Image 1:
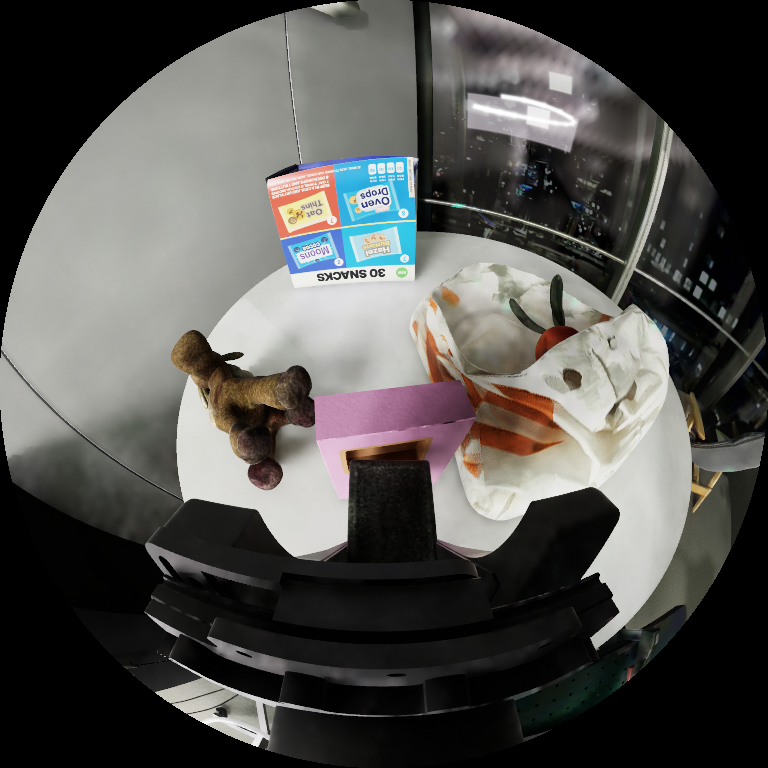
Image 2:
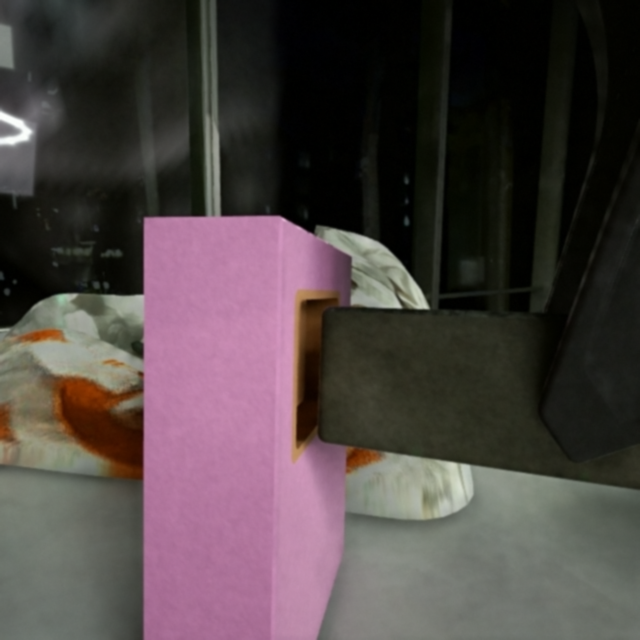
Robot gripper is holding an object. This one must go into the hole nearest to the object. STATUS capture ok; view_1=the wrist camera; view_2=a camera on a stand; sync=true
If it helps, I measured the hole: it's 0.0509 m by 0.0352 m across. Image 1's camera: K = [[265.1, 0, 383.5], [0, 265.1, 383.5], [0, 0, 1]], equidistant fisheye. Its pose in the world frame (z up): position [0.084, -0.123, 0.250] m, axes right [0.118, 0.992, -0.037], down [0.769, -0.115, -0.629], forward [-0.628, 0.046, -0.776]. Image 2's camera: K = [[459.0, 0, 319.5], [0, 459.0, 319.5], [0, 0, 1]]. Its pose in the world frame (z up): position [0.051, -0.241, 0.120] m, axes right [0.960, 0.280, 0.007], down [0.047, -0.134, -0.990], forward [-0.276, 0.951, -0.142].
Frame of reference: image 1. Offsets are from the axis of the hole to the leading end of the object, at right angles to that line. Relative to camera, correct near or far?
Near

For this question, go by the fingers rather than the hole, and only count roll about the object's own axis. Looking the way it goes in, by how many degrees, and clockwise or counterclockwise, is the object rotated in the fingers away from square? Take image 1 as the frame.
It's rotated 6° clockwise away from square.

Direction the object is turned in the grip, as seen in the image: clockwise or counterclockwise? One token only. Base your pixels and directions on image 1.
clockwise

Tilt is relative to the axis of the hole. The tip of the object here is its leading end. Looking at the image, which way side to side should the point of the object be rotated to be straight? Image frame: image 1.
Left

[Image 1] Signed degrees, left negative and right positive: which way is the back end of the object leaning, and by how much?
-9°

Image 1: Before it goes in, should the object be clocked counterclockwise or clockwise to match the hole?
counterclockwise

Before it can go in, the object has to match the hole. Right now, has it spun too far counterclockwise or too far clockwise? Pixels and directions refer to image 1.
clockwise

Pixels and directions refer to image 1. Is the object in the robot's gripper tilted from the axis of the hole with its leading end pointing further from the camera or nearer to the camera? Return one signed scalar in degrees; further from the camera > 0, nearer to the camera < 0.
1

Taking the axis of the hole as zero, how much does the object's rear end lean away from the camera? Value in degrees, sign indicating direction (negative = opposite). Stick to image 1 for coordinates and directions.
-1
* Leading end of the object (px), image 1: (387, 468)
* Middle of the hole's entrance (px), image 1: (385, 457)
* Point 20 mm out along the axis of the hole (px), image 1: (391, 486)
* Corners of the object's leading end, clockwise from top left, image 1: (350, 457), (429, 458), (419, 476), (351, 476)
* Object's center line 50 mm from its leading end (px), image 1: (390, 546)
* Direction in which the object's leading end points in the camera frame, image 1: [-0.02, -0.76, 0.64]
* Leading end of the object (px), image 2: (348, 365)
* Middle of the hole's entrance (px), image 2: (321, 361)
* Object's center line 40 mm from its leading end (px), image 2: (502, 377)
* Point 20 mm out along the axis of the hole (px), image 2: (392, 365)
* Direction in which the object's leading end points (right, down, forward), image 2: [-0.93, -0.04, 0.37]
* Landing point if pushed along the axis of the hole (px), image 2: (320, 363)
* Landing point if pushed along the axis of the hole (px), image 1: (385, 457)
